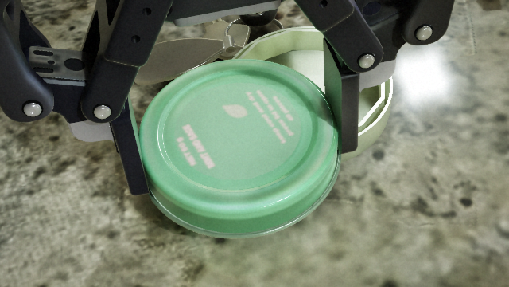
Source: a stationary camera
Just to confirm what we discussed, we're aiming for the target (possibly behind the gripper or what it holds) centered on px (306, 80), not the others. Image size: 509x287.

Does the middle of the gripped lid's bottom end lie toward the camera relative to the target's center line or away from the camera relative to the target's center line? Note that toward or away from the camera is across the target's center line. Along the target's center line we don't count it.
toward

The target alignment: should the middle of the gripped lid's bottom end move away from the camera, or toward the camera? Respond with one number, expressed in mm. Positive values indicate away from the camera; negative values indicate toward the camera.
+35.7

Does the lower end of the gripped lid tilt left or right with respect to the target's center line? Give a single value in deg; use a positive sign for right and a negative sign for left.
-1.0

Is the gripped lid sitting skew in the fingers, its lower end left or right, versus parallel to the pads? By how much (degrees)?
0.3 deg left
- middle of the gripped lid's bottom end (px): (240, 153)
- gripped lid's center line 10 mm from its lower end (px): (238, 135)
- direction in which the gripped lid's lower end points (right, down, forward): [0.05, 0.63, 0.77]
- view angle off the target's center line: 45.1 deg
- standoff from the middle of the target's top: 1.4 mm
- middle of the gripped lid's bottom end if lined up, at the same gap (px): (306, 77)
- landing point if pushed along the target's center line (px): (240, 155)
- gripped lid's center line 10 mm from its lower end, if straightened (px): (237, 135)
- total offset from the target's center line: 44.7 mm
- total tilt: 1.3 deg
